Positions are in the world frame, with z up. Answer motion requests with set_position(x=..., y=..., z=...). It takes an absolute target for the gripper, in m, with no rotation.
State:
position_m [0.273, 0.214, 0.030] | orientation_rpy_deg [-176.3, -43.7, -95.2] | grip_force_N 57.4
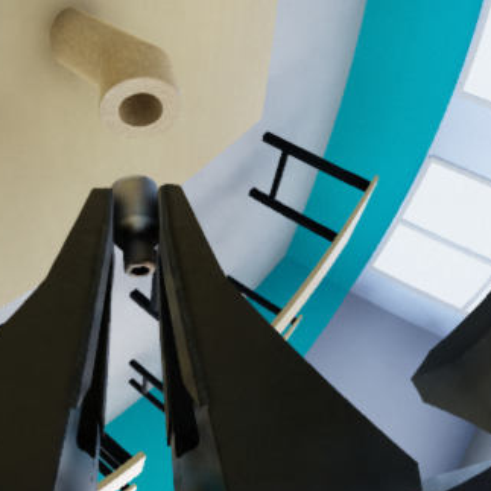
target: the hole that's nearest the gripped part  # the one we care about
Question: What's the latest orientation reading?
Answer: [-176.3, -43.7, -95.2]
